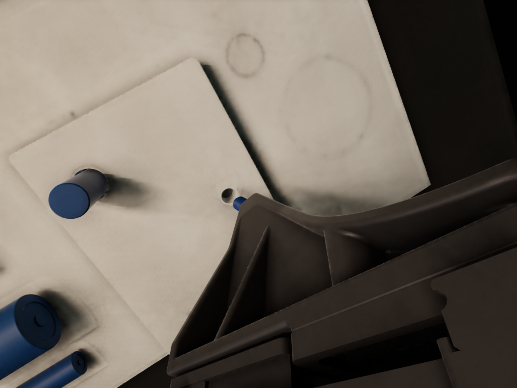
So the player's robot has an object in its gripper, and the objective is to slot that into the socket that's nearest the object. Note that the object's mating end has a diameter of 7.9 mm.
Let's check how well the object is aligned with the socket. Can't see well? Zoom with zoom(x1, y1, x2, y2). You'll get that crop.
zoom(180, 160, 280, 260)
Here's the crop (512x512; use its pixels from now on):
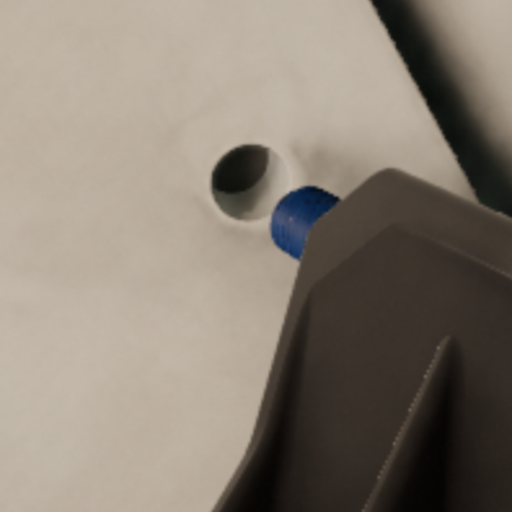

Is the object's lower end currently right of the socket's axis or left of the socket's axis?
Right

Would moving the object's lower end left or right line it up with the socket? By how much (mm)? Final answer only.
3 mm left

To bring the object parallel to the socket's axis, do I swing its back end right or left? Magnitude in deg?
Hard to tell from this view: probably between 18.0 degrees left and 13.0 degrees right. I'd look again from closer, or from another side.

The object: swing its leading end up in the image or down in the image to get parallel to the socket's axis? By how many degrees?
Unclear from this view: probably between 26.0 degrees up and 6.0 degrees down. I'd look again from closer, or from another side.

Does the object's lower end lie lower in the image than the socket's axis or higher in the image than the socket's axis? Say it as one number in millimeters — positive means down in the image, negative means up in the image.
1
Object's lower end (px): (303, 220)
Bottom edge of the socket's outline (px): (251, 221)
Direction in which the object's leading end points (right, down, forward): [-0.45, -0.20, 0.87]
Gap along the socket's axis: 13 mm
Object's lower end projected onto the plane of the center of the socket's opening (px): (281, 191)
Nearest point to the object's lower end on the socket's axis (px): (271, 211)
